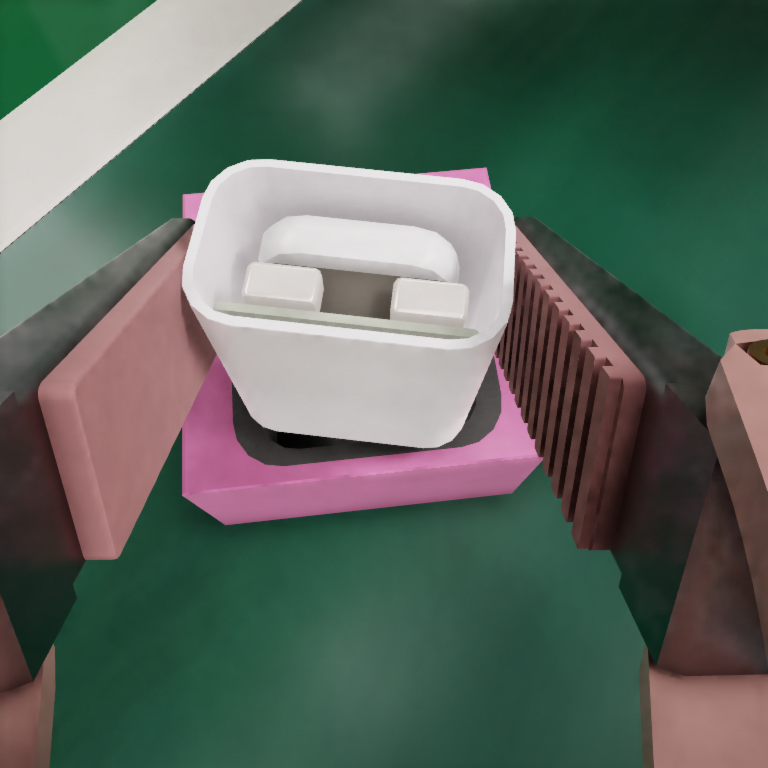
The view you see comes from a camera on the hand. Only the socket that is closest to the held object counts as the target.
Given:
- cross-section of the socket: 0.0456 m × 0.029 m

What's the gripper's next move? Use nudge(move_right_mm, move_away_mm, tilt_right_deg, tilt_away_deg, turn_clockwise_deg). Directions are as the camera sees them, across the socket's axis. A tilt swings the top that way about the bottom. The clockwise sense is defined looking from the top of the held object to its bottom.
nudge(1.2, 3.4, -1, -2, -13)

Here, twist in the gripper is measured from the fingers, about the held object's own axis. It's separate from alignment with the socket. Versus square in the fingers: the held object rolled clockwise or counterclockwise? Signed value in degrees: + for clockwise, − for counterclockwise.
8

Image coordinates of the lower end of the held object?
(359, 380)

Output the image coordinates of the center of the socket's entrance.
(364, 375)

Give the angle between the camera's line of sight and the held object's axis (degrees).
23 degrees

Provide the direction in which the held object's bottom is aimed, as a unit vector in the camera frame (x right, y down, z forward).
[-0.02, 0.39, 0.92]

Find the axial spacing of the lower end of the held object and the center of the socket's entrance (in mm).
5.8 mm

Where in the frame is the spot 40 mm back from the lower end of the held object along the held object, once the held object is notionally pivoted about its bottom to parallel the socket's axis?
(349, 277)

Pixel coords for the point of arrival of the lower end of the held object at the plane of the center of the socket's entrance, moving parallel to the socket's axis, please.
(360, 390)
